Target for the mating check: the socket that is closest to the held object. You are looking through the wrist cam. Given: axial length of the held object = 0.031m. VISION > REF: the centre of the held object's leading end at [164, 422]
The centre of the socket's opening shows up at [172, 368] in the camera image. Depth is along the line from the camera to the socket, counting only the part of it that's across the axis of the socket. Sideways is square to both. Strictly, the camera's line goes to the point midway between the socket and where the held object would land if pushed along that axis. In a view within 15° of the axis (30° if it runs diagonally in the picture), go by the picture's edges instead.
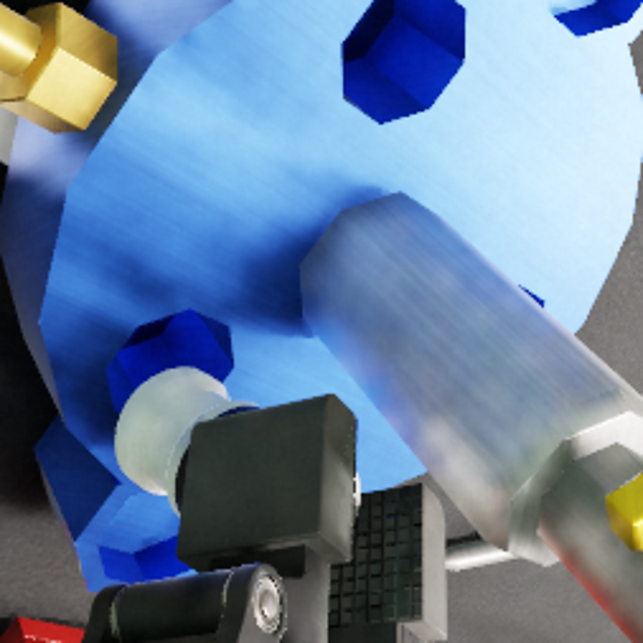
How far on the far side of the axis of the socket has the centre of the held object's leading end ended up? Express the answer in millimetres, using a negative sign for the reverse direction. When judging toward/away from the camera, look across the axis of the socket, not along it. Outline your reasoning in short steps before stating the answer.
Leading end at [164, 422], socket at [172, 368]
Gap along the axis ≈ 4.9 mm
Pushed straight in, it lands at [152, 402]
Its miss has a component of 18.3 px away from the camera
Scale that way ≈ 5.08 px/mm
Offset = 18.3 / 5.08 = 3.6 mm
So: 3.6
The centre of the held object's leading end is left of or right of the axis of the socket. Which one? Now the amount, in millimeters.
5.0 mm left
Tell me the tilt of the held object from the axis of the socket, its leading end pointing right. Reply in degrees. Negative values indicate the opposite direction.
-17
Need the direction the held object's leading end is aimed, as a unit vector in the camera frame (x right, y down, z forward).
[-0.63, -0.32, 0.70]
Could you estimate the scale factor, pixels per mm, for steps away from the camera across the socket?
5.2
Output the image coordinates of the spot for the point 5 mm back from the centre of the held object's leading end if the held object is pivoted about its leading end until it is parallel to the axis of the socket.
[176, 445]
